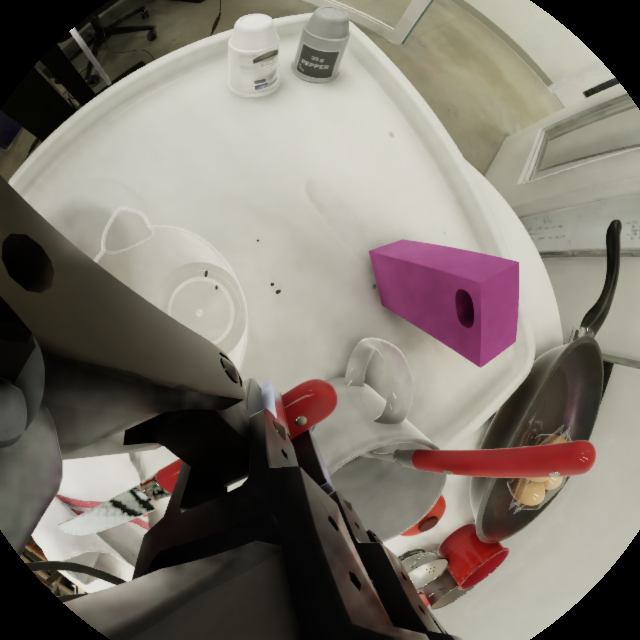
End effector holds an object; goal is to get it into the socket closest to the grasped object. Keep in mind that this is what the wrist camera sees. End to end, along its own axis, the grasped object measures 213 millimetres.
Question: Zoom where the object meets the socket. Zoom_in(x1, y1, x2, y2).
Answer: zoom_in(240, 180, 520, 460)
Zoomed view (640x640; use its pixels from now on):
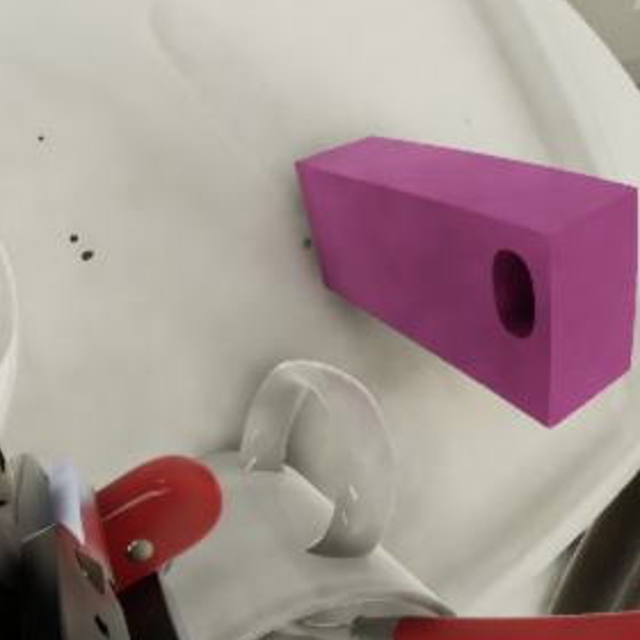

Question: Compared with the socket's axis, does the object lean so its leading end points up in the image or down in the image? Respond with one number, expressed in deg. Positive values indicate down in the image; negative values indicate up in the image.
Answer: -9

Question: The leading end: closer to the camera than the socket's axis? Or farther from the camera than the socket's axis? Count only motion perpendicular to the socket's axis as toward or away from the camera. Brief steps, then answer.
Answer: Leading end at (215, 475), socket at (513, 295)
Gap along the axis ≈ 67.1 mm
Pushed straight in, it lands at (515, 320)
Its miss has a component of 9.5 px farther from the camera
Scale that way ≈ 2.96 px/mm
Offset = 9.5 / 2.96 = 3.2 mm
Answer: Farther

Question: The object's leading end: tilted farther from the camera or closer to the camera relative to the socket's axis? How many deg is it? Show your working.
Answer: If it were straight, the object would be seen about 85° from end-on
It's seen about 88° from end-on
Its back end leans 88 - 85 = 3° farther from the camera, so its leading end points closer to the camera
Answer: Closer, 3°

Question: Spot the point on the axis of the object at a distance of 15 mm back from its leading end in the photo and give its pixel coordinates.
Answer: (139, 524)

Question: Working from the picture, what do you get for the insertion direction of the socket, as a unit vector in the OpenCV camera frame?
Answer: [0.91, -0.39, 0.15]

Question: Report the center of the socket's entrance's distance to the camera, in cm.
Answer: 12.4 cm

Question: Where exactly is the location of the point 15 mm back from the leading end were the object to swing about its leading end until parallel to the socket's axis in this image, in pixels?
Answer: (132, 512)
